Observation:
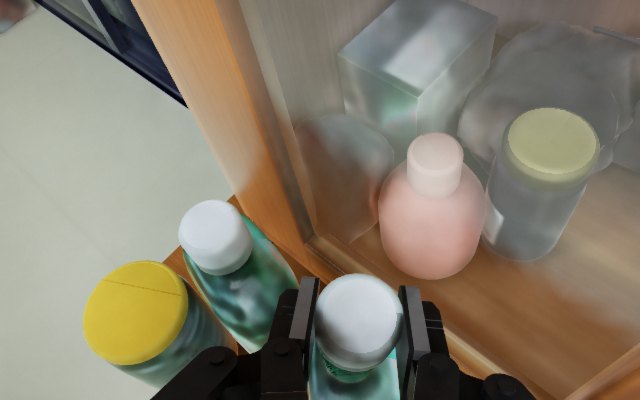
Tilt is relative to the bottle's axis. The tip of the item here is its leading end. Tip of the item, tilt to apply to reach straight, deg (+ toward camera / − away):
8°
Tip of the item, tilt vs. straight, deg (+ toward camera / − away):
-8°
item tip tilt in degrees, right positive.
-6
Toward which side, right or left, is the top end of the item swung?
right
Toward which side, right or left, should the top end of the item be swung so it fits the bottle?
left
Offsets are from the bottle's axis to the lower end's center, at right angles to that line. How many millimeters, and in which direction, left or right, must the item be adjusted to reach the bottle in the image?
5.1 mm, left
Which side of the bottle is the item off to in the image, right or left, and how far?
Right, 5.1 mm
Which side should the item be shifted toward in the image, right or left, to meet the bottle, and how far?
Left, 5.1 mm
